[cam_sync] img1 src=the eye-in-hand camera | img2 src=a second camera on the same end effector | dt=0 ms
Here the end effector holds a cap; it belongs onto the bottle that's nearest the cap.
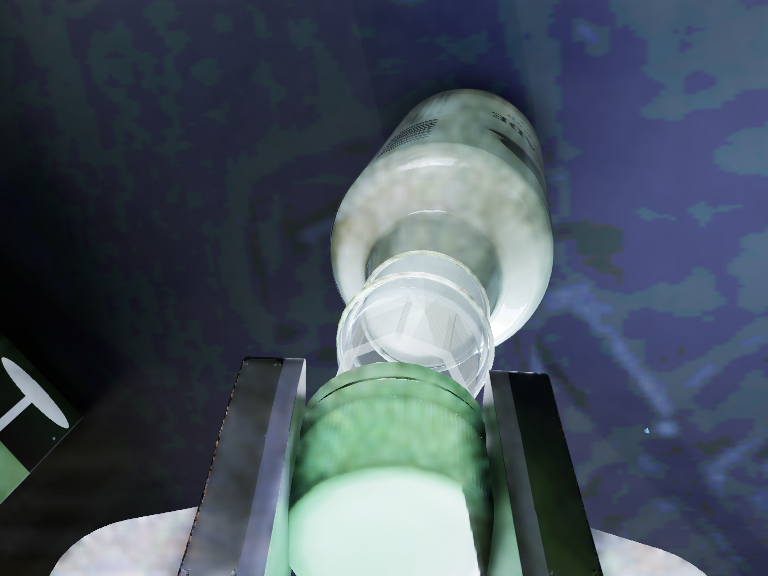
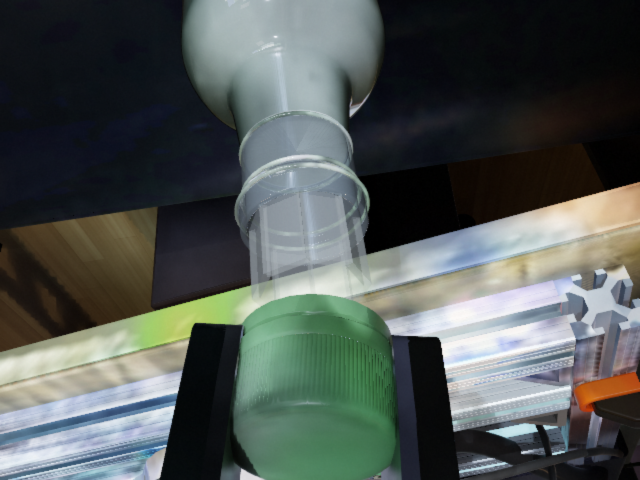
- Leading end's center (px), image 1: [393, 439]
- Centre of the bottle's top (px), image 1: [400, 399]
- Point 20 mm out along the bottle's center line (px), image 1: [378, 476]
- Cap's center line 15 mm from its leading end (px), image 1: [390, 523]
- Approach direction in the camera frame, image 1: [0.15, -0.34, 0.93]
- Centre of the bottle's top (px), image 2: [311, 291]
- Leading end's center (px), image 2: [314, 343]
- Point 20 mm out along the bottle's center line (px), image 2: [324, 402]
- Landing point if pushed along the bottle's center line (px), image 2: [309, 290]
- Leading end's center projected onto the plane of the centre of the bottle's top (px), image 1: [403, 403]
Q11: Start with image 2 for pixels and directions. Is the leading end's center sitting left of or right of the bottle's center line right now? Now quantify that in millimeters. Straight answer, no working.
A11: 0 mm
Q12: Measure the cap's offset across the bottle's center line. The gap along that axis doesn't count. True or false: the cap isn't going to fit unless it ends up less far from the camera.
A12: False
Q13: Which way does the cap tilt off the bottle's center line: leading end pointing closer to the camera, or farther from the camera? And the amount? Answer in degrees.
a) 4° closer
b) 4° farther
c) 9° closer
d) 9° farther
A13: d
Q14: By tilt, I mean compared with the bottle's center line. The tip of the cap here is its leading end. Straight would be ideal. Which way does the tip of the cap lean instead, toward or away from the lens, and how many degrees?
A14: Away from the lens, 9°
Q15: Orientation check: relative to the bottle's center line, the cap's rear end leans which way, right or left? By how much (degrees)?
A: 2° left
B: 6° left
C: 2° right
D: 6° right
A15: B
